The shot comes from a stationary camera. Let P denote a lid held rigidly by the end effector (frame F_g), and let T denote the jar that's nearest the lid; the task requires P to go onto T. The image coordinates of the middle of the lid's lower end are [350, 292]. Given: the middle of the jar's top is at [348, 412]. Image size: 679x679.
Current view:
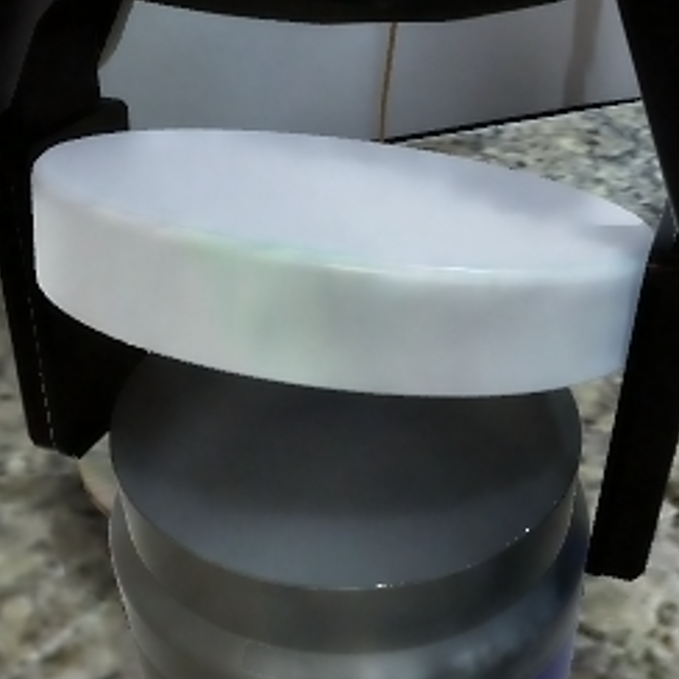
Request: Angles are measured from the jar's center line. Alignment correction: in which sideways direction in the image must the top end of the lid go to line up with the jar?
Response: Left

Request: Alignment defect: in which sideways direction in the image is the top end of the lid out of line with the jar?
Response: Right

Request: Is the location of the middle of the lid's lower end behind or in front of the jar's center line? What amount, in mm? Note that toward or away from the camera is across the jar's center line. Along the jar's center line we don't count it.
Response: In front, 1 mm

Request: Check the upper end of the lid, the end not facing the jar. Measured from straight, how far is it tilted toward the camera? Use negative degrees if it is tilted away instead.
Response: -18°

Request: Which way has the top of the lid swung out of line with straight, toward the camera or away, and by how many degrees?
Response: Away from the camera, 18°

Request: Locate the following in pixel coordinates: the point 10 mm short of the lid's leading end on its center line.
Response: [358, 197]

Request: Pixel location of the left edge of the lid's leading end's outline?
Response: [41, 257]

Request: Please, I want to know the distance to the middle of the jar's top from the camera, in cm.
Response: 13.7 cm

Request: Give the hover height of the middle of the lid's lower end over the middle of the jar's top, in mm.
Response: 17 mm

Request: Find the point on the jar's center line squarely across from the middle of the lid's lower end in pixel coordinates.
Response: [345, 289]

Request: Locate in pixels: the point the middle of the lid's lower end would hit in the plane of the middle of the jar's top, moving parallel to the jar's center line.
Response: [352, 415]
